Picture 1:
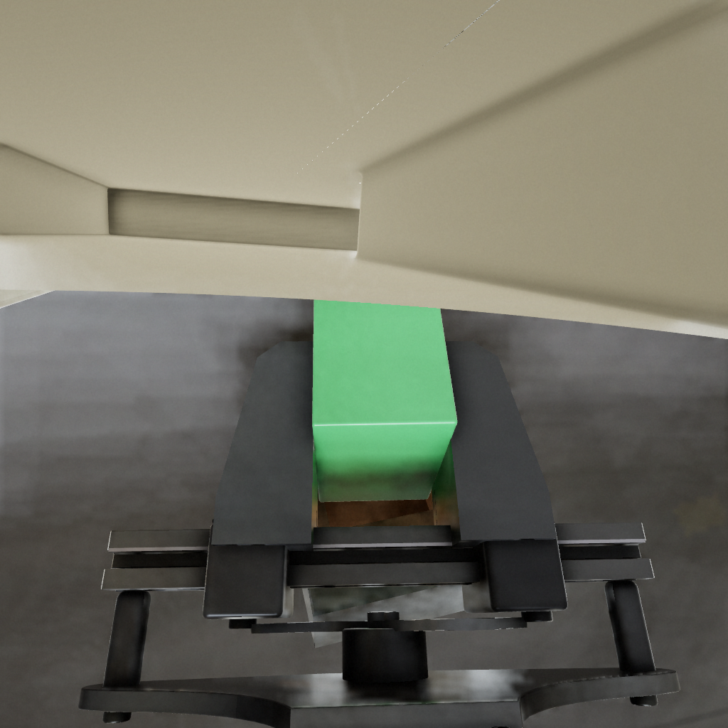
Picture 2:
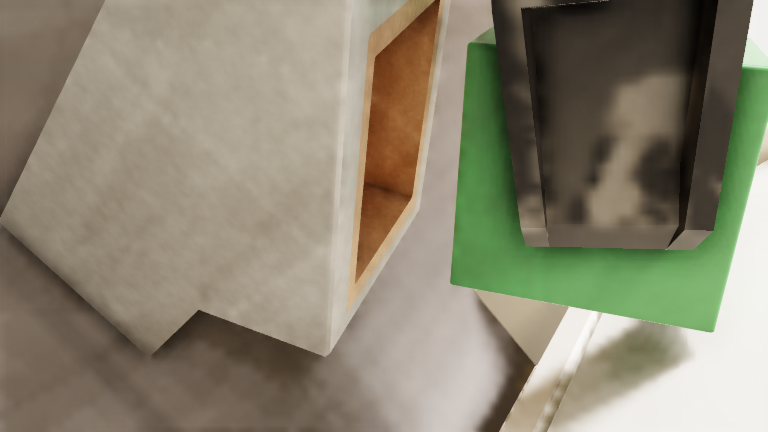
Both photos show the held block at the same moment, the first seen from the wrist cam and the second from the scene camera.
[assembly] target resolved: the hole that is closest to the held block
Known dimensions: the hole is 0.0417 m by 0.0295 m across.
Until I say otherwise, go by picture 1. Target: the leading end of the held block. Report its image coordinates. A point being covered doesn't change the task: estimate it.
[370, 428]

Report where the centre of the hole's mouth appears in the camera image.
[368, 449]

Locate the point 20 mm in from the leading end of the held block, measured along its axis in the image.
[374, 387]

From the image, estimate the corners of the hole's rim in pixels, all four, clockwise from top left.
[302, 399], [398, 383], [444, 507], [330, 531]

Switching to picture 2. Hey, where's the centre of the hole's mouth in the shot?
[397, 141]

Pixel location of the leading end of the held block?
[475, 148]

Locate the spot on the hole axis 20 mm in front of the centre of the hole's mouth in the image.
[512, 173]

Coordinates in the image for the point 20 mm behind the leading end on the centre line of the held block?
[602, 164]

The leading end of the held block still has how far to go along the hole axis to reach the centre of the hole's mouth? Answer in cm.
1.31 cm

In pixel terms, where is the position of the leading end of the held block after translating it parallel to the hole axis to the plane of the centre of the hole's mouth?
[400, 127]

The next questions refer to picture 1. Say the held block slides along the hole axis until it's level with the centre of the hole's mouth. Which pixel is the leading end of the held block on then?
[367, 456]

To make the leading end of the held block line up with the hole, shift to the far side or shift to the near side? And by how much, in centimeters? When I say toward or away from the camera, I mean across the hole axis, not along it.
far side, 0.24 cm

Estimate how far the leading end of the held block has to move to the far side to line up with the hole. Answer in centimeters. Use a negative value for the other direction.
+0.24

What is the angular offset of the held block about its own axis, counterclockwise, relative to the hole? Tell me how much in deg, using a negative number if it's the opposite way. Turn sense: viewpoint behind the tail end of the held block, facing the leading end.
-11

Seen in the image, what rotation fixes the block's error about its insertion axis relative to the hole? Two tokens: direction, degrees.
anticlockwise 11

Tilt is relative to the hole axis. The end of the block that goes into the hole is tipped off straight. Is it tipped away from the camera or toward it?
away

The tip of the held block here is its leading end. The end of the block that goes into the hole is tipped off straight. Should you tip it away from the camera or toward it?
toward

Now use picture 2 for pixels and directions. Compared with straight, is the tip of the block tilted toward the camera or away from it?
The tip is tilted 2° away from the camera.

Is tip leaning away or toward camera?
away
